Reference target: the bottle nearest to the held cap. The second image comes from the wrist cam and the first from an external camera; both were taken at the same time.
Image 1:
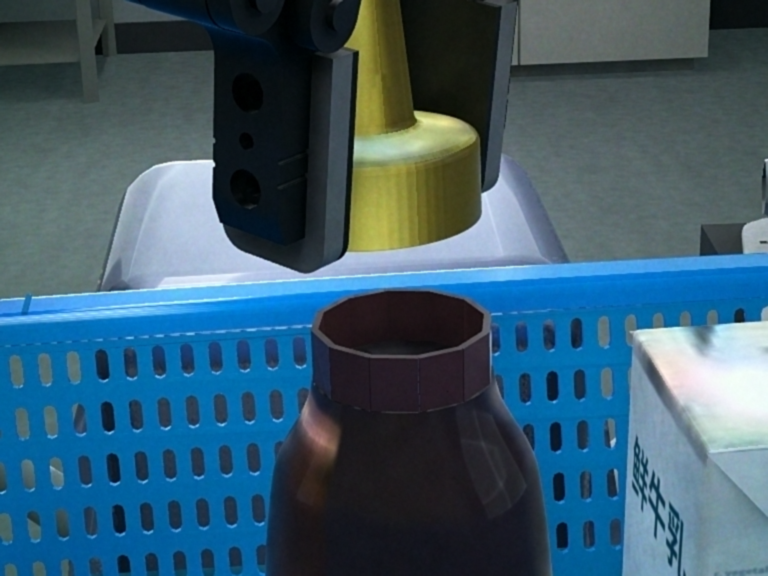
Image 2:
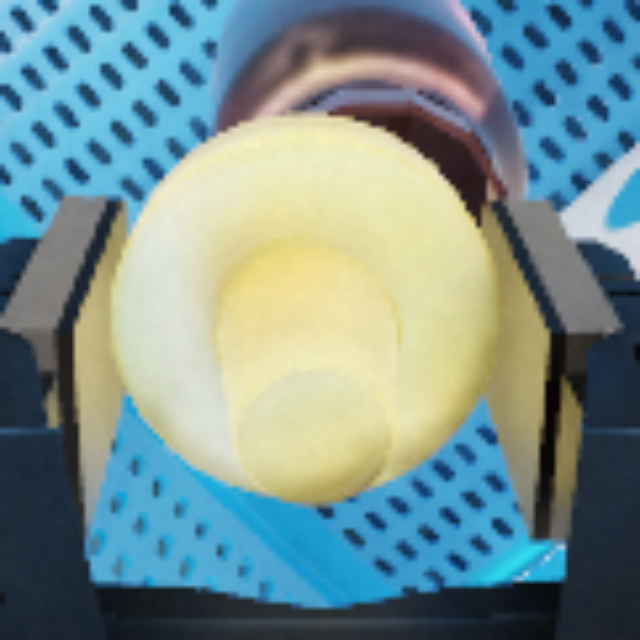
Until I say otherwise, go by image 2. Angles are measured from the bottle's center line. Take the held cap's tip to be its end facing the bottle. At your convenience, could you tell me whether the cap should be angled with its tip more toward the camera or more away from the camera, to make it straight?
Toward
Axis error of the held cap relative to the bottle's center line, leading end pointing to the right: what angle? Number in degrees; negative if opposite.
-1
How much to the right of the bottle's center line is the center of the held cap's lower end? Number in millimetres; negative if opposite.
-9.6
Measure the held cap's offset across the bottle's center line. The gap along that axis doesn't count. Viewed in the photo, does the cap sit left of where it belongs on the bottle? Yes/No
Yes
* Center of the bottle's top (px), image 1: (401, 321)
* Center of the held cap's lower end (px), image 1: (369, 217)
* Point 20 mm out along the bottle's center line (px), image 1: (399, 221)
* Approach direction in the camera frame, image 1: [0.03, 0.93, 0.37]
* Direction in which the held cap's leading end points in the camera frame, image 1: [0.05, 0.94, 0.33]
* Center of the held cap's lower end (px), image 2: (304, 288)
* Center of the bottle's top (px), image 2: (379, 227)
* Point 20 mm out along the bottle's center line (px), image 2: (388, 274)
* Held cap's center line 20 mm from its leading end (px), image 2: (308, 344)
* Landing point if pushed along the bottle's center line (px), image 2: (305, 231)
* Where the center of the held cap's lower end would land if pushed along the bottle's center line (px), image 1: (373, 339)
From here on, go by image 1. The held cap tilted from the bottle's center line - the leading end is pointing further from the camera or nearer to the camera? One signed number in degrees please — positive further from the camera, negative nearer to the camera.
-2
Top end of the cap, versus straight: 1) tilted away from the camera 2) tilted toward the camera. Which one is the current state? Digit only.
1
